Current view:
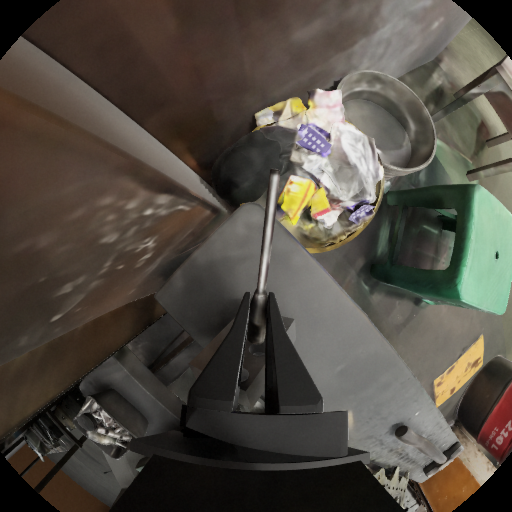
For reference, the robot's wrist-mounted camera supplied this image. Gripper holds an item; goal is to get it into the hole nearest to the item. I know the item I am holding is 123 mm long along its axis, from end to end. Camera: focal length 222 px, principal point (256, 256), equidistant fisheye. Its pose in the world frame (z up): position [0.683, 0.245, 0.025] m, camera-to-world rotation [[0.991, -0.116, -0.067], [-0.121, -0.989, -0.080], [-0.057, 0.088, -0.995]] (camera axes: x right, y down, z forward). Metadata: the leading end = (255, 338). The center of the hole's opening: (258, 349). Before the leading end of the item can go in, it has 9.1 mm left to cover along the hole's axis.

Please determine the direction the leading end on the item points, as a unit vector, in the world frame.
[-0.22, -0.88, -0.41]
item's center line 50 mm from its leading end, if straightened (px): (244, 283)
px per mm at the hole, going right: 1.3
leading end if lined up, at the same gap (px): (256, 341)
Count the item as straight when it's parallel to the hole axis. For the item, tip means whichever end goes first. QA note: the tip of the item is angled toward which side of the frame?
Left
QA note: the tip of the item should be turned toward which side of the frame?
Right
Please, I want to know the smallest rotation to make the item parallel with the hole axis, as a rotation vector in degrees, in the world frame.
[-7, -4, 12]
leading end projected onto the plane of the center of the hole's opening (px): (256, 346)
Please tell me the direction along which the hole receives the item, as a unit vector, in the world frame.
[0.00, -0.95, -0.31]
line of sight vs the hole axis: 43.7°
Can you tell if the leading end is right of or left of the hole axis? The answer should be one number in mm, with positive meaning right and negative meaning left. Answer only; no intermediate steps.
-0.7
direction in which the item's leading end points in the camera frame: [-0.09, 0.86, 0.50]
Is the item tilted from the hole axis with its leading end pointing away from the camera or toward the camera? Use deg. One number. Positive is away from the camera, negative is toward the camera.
9.0
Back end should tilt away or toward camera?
away
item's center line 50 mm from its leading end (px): (261, 288)
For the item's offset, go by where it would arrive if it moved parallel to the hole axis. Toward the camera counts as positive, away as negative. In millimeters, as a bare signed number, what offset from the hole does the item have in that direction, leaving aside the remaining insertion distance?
-3.9
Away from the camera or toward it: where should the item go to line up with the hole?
Toward it
